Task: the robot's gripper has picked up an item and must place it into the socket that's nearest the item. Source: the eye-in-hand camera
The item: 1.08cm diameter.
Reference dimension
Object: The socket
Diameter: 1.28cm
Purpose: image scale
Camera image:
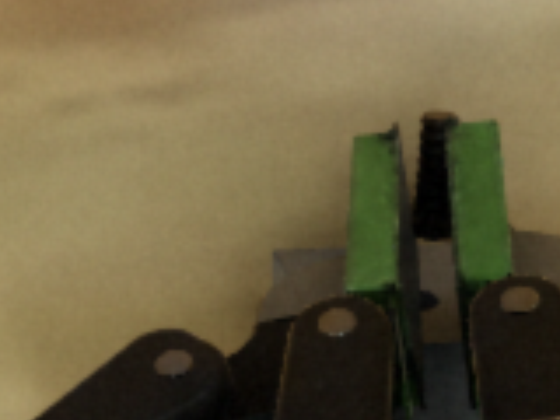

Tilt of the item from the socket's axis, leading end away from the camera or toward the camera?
Away

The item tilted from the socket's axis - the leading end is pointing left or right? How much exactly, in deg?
Left, 1.7°

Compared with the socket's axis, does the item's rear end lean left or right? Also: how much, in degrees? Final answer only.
Right, 1.7°

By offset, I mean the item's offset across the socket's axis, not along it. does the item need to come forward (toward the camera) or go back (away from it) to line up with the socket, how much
back, 7.4 mm

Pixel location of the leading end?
(430, 234)

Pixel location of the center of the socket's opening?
(401, 299)

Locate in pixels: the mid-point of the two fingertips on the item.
(429, 184)

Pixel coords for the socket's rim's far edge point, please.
(402, 287)

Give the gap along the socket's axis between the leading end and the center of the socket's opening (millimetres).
13.6 mm

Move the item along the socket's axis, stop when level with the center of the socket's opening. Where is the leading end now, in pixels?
(426, 316)
